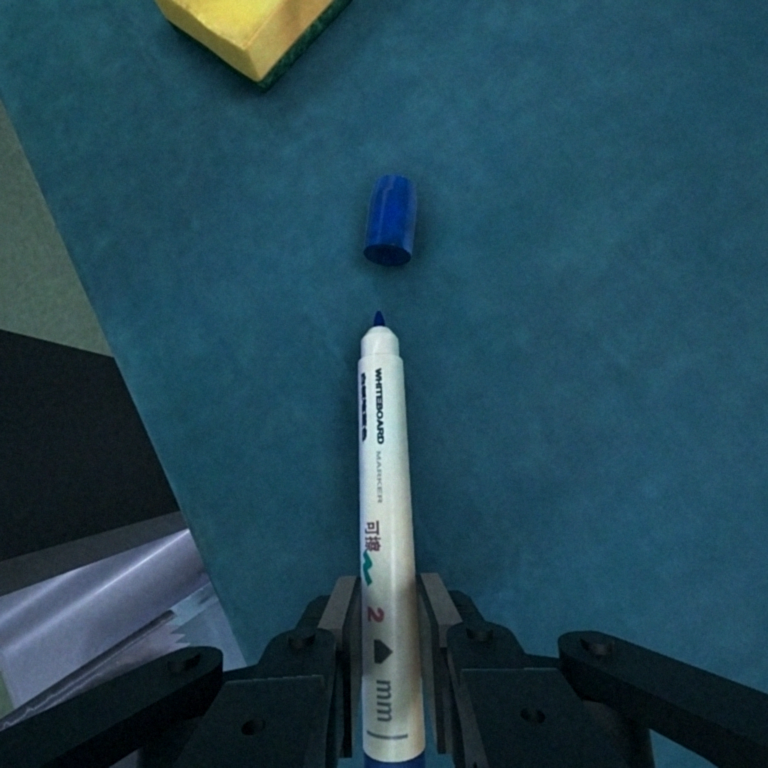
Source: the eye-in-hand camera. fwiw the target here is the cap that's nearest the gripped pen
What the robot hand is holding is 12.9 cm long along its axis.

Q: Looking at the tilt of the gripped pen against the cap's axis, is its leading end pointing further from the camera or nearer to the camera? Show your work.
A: If it were straight, the gripped pen would be seen about 73° from end-on
It's seen about 58° from end-on
Its tail end leans 73 - 58 = 15° nearer to the camera, so its leading end points further from the camera
=> further
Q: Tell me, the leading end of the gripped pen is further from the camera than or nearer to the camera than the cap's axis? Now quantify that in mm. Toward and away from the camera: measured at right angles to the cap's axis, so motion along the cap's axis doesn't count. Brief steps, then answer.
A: Leading end at (378, 312), cap at (387, 256)
Gap along the axis ≈ 25.6 mm
Pushed straight in, it lands at (386, 246)
Its miss has a component of 9.7 px nearer to the camera
Scale that way ≈ 1.19 px/mm
Offset = 9.7 / 1.19 = 8.2 mm
=> 8.2 mm nearer
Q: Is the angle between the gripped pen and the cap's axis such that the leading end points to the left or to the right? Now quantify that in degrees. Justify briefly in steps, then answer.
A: Leading end at (378, 312)
50 mm back along its center line: (383, 447)
If it were straight, that would be at (363, 449)
The difference has a component of 19.2 px to the right
At about 2.98 px/mm, that's 19.2 / 2.98 = 6.4 mm
Its tail end leans asin(6.4 / 50) = 7° that way, so its leading end points to the left
=> 7 degrees left
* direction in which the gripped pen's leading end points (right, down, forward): [-0.04, -0.93, 0.36]
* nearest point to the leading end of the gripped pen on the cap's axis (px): (380, 318)
